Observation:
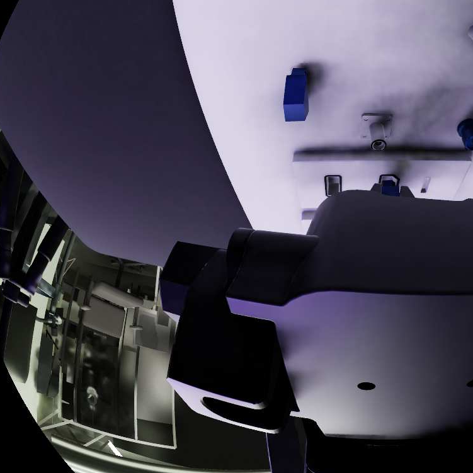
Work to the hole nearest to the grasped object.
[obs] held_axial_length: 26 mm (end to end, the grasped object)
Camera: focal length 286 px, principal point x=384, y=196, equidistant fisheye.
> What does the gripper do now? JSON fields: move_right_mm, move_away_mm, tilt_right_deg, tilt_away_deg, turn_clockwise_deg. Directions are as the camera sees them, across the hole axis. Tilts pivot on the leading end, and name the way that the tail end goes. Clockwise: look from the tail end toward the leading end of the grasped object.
{"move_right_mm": -0.2, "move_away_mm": 0.3, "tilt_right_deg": 4, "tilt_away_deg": 18, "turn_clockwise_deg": 0}
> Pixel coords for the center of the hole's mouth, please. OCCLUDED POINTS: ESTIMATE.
x=388, y=185
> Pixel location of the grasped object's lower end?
x=389, y=190
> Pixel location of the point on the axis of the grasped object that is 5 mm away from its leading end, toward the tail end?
x=389, y=194
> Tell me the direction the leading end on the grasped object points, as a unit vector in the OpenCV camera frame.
[0.00, -0.59, 0.81]
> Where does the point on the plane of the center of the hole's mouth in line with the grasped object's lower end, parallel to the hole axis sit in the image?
x=388, y=185
